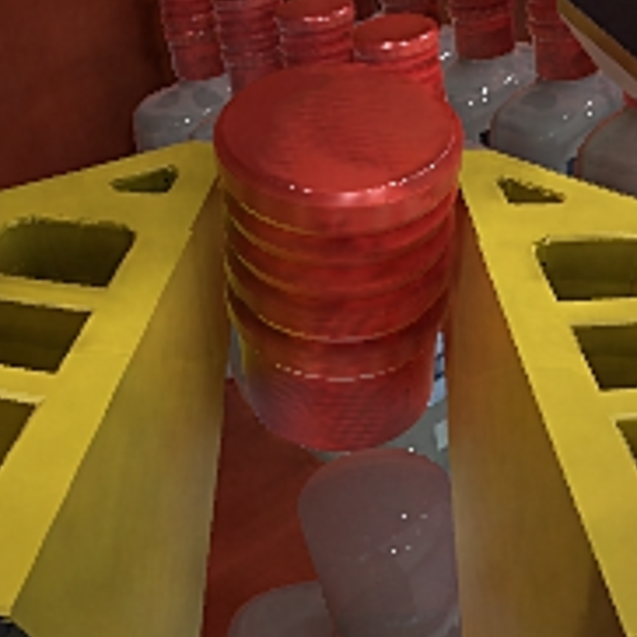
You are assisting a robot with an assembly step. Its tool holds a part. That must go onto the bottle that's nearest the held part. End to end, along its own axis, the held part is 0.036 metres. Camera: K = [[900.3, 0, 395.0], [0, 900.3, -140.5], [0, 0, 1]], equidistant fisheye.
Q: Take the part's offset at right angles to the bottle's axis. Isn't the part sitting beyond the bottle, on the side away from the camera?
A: Yes

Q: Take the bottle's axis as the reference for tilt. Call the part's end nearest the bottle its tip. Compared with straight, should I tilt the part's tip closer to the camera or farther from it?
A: Closer to the camera.

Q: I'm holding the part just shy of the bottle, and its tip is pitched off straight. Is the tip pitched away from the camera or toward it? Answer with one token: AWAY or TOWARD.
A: AWAY

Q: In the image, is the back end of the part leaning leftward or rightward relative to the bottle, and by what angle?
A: Rightward, 7°

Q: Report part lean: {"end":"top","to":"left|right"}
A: {"end":"top","to":"right"}

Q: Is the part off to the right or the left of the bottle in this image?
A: The left

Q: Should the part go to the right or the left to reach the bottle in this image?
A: The right

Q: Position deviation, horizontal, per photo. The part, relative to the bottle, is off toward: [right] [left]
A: Left
